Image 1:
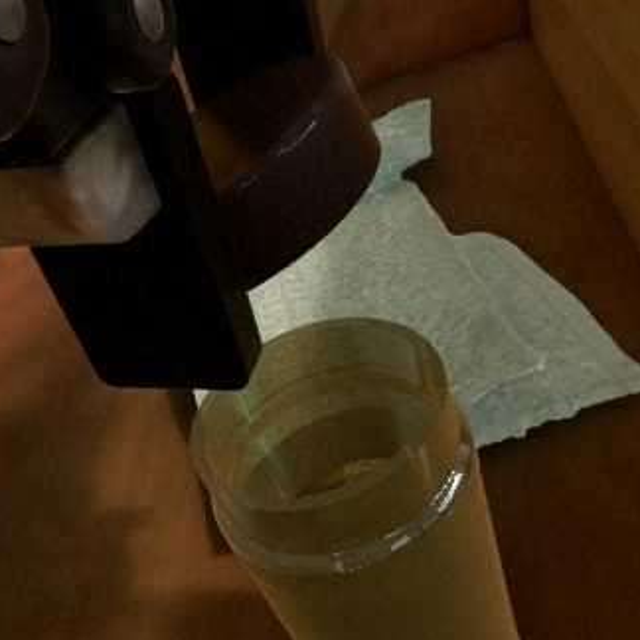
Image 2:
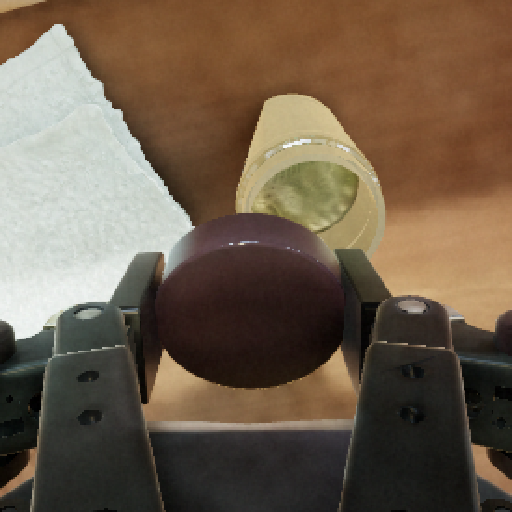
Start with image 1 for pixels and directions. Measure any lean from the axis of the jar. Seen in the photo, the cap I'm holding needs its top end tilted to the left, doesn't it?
No
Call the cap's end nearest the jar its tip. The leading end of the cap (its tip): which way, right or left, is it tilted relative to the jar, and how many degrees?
Right, 10°
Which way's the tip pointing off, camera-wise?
Toward the camera.
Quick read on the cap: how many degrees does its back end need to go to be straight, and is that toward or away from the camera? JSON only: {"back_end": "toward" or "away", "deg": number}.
{"back_end": "toward", "deg": 5}
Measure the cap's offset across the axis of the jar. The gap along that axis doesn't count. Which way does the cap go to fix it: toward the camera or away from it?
Toward the camera, 19.5 mm.
